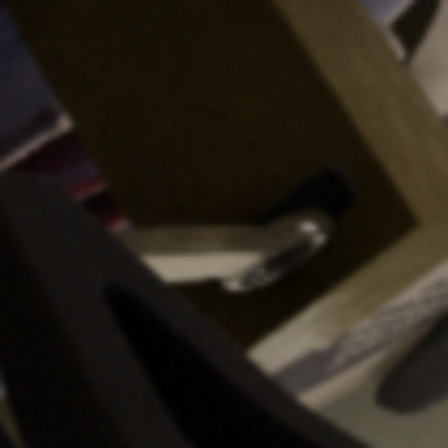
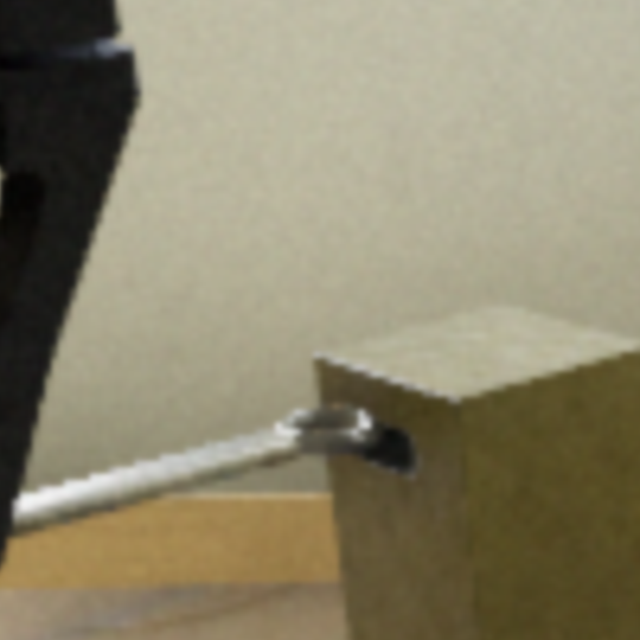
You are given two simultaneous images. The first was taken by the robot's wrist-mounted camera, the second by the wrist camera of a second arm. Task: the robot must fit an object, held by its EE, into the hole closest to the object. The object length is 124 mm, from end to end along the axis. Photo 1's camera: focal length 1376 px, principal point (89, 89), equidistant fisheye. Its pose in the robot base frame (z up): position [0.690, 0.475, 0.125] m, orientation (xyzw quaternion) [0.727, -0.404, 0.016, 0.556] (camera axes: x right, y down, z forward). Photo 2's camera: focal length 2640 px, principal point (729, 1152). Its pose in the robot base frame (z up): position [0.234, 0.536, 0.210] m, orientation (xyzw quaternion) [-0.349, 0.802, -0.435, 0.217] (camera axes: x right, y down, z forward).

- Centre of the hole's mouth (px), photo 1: (291, 221)
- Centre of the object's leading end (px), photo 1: (302, 248)
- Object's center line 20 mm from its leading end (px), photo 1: (240, 252)
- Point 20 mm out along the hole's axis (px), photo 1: (227, 225)
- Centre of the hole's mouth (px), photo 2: (377, 443)
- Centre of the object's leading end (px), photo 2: (373, 419)
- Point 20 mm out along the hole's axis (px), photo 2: (278, 471)
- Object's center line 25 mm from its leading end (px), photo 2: (246, 453)
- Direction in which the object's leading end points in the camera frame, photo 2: [0.76, -0.37, 0.53]
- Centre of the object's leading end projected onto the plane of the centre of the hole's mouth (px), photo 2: (376, 418)
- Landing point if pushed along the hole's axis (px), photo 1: (303, 248)
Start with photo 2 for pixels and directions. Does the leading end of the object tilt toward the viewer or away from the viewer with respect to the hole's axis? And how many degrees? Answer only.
1° toward
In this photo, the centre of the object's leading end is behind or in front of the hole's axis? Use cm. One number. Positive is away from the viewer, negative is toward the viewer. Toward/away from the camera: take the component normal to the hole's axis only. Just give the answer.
-0.20
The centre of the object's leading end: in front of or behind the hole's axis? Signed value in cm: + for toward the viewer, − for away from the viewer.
0.20
